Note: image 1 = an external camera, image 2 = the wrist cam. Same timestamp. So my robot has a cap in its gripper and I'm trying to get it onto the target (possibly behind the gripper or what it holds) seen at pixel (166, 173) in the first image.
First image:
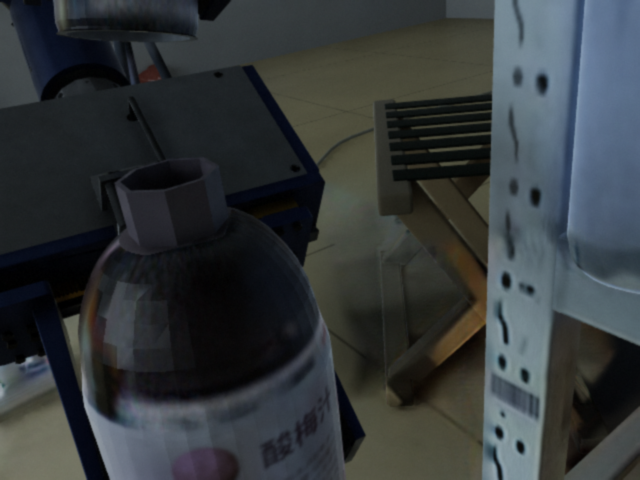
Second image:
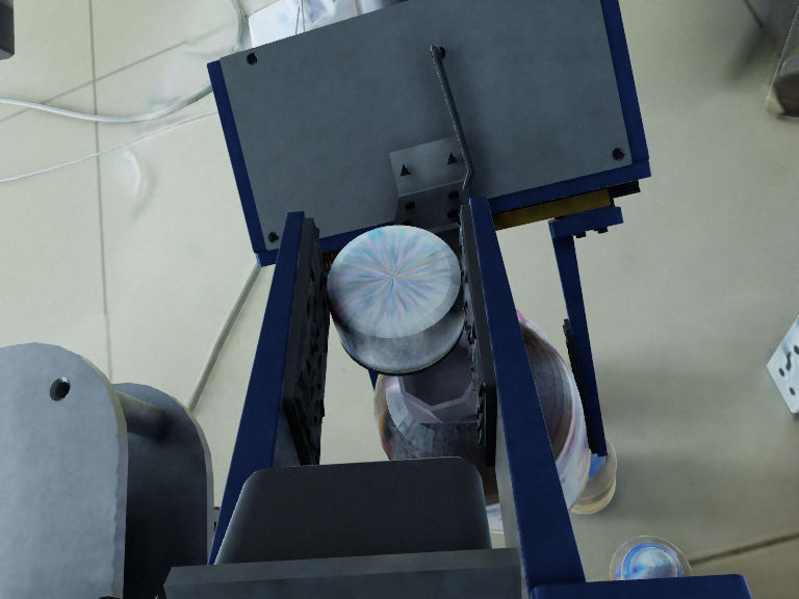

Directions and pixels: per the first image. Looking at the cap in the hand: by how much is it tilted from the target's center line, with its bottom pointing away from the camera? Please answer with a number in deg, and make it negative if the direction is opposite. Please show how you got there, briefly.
If it were straight, the cap would be seen about 85° from end-on
It's seen about 94° from end-on
Its tail end leans 94 - 85 = 9° away from the camera, so its bottom points towards the camera
So: -9

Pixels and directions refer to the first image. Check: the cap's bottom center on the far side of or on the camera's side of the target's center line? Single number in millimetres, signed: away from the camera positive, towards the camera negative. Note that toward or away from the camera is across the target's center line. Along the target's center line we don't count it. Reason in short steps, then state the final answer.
The first image: bottom at [129, 36], target at [166, 173]
The second image: bottom at [400, 317], target at [437, 365]
Let g be the gap along the axis, d the offset away from the first image's camera, and s the offset to the right in the first image
s ≈ -1.3 mm
In the first image it looks 33.0 mm out along the axis: 0.96 g + 0.3 d = 33.0
In the second image it looks 0.5 mm across the axis (right is positive): 0.65 d + 0.76 s = 0.5
Solving: g = 33.7 mm, d = 2.3 mm
So: 2.3

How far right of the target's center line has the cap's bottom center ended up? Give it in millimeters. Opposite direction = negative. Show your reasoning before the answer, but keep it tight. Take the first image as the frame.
Bottom at [129, 36], target at [166, 173]
Gap along the axis ≈ 33.8 mm
Pushed straight on, it lands at [160, 171]
Its miss has a component of 5.2 px left
Scale that way ≈ 3.96 px/mm
Offset = 5.2 / 3.96 = 1.3 mm
So: -1.3
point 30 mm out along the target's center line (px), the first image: [139, 53]
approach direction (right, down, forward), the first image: [0.11, 0.90, 0.43]
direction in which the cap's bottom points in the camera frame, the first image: [-0.01, 0.97, 0.24]
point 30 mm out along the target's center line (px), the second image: [409, 331]
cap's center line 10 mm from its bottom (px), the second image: [396, 296]
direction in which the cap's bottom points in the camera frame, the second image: [0.10, 0.52, 0.85]
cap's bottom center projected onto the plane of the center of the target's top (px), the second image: [433, 358]

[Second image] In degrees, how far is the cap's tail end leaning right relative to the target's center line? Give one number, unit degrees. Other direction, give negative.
11

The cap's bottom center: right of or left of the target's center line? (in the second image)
left
